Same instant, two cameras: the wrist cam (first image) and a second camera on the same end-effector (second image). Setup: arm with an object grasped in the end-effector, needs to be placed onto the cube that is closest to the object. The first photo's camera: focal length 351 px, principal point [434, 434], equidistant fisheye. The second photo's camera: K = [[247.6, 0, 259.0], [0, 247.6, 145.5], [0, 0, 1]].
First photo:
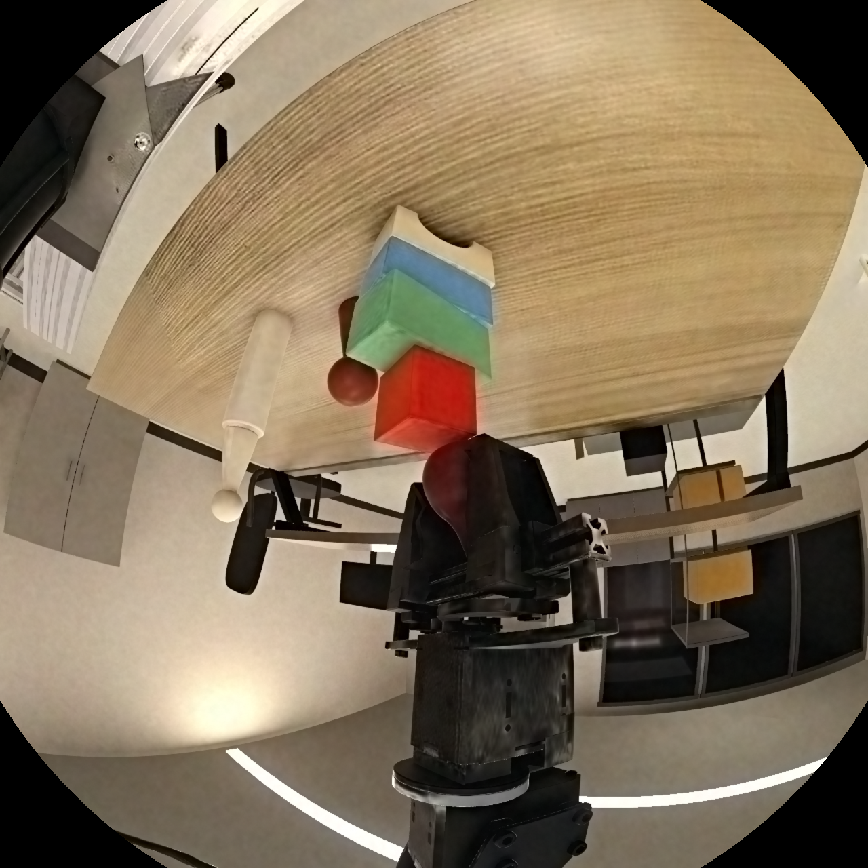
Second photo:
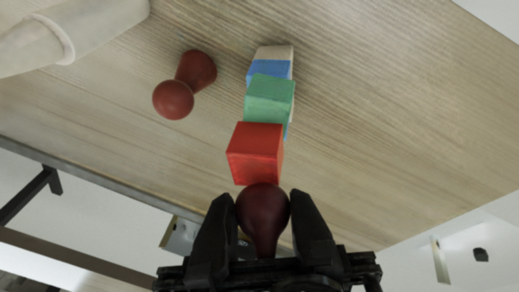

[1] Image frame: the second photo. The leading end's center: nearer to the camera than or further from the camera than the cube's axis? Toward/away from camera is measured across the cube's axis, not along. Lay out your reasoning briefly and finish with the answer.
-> The second photo: leading end at [261, 196], cube at [253, 172]
The first photo: leading end at [463, 458], cube at [424, 439]
Let g be the gap along the axis, d the offset away from the second photo's camera, and s the offset to the right in the second photo
s ≈ 8.4 mm
In the second photo it looks 12.9 mm out along the axis: 0.77 g + 0.64 d - 0.02 s = 12.9
In the first photo it looks 15.4 mm across the axis (right is positive): 0.73 d + 0.68 s = 15.4
Solving: g = 5.9 mm, d = 13.3 mm
Answer: further
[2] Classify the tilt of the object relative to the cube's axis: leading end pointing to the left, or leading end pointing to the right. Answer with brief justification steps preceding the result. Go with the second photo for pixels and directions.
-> Leading end at [261, 196]
30 mm back along its center line: [265, 244]
If it were straight, that would be at [251, 242]
The difference has a component of 13.1 px to the right
At about 1.9 px/mm, that's 13.1 / 1.9 = 6.9 mm
Its tail end leans asin(6.9 / 30) = 13° that way, so its leading end points to the left
Answer: left
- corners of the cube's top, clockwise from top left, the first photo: [372, 441], [407, 415], [479, 436], [436, 456]
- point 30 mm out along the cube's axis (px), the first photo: [420, 517]
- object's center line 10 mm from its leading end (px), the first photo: [467, 481]
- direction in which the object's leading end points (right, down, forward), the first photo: [-0.11, -0.84, 0.53]
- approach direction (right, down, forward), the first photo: [0.04, -0.92, 0.38]
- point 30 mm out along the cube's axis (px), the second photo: [241, 216]
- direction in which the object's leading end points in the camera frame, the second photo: [-0.05, -0.69, 0.72]
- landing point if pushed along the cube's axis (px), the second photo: [263, 188]
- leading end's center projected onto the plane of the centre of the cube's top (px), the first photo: [463, 443]
